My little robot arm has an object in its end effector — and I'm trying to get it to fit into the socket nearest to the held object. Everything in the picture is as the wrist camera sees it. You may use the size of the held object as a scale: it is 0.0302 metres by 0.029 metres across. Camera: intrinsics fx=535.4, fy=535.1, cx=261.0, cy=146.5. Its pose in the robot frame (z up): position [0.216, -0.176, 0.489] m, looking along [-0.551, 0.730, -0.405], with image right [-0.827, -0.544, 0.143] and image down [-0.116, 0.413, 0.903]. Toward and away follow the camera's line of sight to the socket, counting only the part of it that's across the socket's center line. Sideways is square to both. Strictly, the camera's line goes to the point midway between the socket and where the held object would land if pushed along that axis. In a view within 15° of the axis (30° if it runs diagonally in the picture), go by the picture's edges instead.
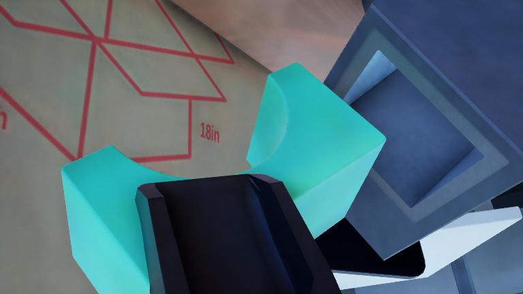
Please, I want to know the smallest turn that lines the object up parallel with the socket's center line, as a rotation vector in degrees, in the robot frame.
[-3, -6, 7]
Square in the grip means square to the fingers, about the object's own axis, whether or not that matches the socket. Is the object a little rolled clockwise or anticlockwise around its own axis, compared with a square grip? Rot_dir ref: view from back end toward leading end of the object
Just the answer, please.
anticlockwise
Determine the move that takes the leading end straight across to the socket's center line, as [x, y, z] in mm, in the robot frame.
[-6.0, 0.0, 8.6]
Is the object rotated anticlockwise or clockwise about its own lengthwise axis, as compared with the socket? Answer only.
anticlockwise
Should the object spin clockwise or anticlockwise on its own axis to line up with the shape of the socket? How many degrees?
clockwise, 13°
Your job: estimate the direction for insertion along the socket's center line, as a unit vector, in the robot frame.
[-0.78, -0.29, -0.55]
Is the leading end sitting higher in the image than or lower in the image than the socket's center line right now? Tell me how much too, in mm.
higher, 10.5 mm
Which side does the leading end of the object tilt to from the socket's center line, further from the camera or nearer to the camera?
further
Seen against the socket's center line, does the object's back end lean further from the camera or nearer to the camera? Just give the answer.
nearer
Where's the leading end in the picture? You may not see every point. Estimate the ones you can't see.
[322, 141]
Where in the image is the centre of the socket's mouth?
[395, 135]
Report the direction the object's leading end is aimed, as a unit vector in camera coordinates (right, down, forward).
[0.73, -0.40, 0.55]
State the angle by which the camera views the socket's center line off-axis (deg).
52°
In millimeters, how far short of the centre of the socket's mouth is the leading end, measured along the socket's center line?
19.0 mm
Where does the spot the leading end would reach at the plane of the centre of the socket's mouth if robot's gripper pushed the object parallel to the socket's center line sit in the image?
[371, 103]
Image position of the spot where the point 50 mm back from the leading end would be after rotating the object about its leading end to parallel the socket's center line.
[157, 268]
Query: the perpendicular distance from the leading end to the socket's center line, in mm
10.5 mm
